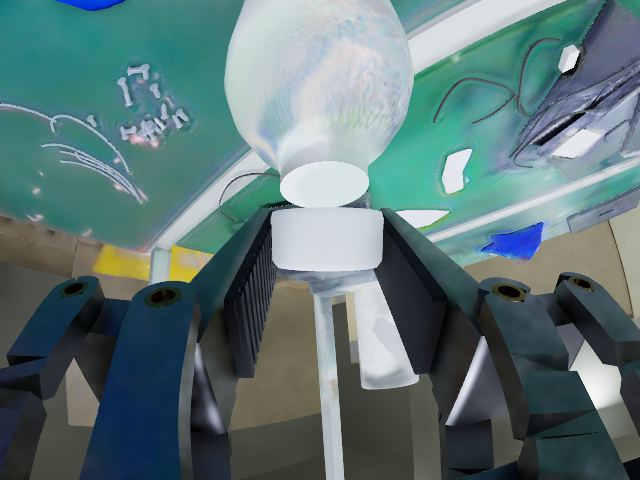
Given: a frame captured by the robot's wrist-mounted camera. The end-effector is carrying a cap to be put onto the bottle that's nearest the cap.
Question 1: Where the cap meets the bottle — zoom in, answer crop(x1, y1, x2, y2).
crop(240, 130, 430, 320)
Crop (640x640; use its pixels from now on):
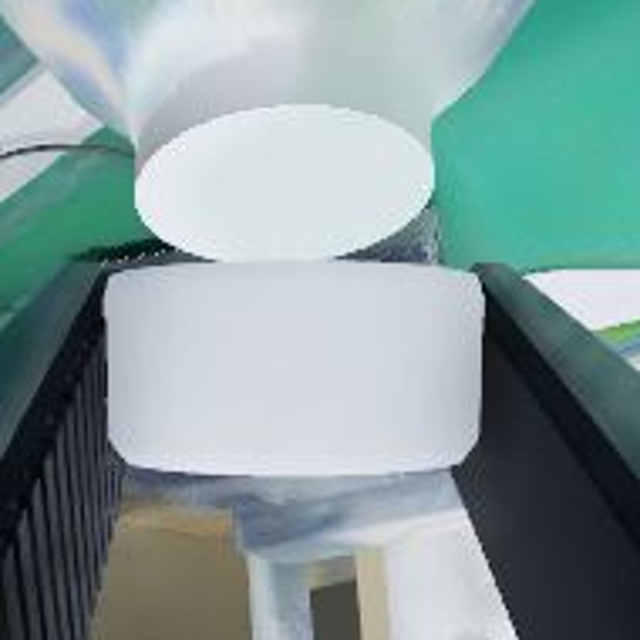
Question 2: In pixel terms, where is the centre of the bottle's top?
(285, 194)
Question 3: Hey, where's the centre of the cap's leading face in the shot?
(293, 279)
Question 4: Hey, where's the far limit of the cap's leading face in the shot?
(300, 293)
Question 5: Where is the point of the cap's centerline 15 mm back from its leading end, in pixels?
(293, 437)
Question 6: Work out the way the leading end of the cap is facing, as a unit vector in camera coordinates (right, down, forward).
[0.00, -1.00, 0.00]
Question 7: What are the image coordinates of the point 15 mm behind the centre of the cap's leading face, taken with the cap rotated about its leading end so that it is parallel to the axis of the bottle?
(306, 429)
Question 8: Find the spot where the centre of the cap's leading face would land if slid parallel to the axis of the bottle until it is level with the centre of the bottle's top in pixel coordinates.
(285, 193)
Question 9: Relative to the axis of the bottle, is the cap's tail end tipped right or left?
left
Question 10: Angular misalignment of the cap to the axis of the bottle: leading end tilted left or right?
right
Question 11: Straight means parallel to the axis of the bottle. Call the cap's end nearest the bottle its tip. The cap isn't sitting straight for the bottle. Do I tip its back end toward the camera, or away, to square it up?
Toward
